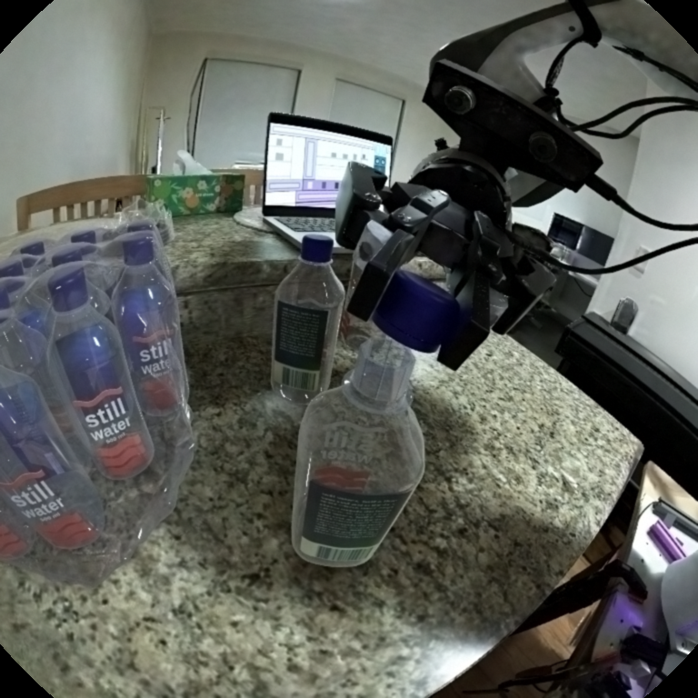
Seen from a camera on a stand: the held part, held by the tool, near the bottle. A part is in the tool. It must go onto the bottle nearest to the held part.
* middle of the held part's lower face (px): (404, 331)
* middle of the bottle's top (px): (388, 352)
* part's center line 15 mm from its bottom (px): (422, 298)
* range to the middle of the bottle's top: 13.0 cm
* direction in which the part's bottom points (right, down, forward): [-0.41, 0.81, 0.42]
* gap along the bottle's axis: 12.2 mm
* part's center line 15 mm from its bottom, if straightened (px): (414, 296)
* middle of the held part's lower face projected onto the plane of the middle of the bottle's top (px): (396, 357)

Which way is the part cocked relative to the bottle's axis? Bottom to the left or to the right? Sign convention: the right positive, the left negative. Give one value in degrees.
-13

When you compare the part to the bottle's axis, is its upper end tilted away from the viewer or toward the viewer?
away

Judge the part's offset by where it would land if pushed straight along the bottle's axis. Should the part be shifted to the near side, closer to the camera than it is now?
No

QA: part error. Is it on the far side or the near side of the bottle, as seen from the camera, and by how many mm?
Near side, 1.9 mm
